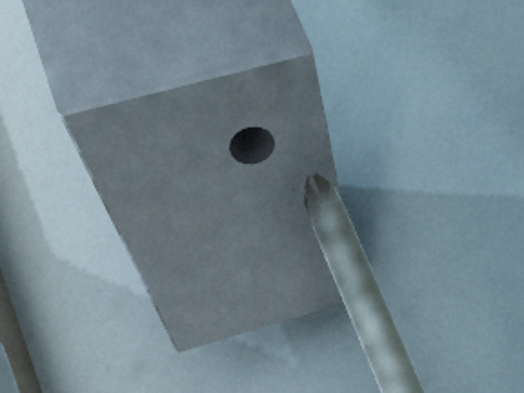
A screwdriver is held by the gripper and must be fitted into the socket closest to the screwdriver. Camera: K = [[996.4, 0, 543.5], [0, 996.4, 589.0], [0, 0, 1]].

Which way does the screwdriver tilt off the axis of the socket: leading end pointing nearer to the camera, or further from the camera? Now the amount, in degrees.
Nearer, 0.7 degrees

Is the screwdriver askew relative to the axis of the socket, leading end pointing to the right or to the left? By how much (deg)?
0.0 degrees

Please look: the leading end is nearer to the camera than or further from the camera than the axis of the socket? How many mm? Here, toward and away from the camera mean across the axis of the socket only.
Further, 3 mm

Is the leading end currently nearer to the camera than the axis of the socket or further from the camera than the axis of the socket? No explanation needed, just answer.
Further

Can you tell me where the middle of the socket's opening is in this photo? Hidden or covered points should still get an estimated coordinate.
(252, 145)

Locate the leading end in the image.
(311, 177)

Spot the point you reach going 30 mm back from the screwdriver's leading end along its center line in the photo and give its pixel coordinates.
(383, 347)

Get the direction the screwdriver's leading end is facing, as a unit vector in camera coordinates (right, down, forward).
[-0.39, -0.87, 0.31]

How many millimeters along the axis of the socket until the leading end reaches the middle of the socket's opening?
5 mm

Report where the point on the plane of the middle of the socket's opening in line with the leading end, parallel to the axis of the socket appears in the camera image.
(300, 149)

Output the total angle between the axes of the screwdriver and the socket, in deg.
0.7 degrees
